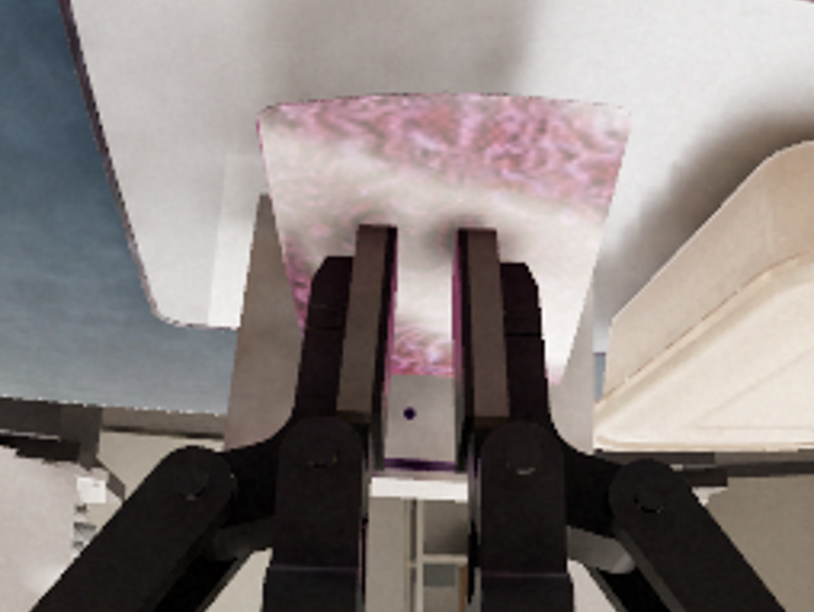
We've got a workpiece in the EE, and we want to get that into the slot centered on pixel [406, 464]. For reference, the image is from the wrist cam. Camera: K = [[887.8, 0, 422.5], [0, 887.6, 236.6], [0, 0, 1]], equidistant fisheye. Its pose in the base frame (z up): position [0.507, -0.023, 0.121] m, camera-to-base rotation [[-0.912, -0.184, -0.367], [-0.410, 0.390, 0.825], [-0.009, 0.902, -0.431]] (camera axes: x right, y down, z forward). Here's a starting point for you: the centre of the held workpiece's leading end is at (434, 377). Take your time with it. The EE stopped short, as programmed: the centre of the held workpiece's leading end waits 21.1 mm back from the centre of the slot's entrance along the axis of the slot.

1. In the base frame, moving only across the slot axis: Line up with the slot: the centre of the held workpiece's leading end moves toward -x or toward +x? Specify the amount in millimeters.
6.0 mm +x

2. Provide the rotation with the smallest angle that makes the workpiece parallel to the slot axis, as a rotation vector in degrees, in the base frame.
[-10, -5, 0]

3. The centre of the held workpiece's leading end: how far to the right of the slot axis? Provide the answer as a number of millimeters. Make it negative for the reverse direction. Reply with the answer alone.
6.8

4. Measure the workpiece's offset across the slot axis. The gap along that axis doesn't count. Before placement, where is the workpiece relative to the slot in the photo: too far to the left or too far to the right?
It's too far to the right.

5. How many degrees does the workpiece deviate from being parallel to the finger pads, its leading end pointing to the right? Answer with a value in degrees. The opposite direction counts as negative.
1

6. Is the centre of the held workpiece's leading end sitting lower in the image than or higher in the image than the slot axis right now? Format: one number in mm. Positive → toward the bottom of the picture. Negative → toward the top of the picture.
-16.1

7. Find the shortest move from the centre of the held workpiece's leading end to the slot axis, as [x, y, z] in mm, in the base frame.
[6.0, 2.7, 16.2]

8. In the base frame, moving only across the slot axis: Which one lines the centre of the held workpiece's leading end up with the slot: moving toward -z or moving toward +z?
+z

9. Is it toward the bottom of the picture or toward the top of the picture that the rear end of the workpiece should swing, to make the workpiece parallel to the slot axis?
Down

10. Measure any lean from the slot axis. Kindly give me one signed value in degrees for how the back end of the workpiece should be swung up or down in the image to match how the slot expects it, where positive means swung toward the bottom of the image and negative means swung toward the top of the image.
+11°

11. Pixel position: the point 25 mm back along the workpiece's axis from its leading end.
(436, 320)

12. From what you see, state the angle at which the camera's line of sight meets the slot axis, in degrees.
11

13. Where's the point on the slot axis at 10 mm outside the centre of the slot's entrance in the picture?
(405, 456)

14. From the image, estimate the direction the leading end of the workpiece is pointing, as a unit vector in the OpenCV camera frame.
[-0.01, 0.60, 0.80]

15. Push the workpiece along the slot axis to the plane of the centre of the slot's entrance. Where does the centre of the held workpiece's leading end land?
(433, 401)
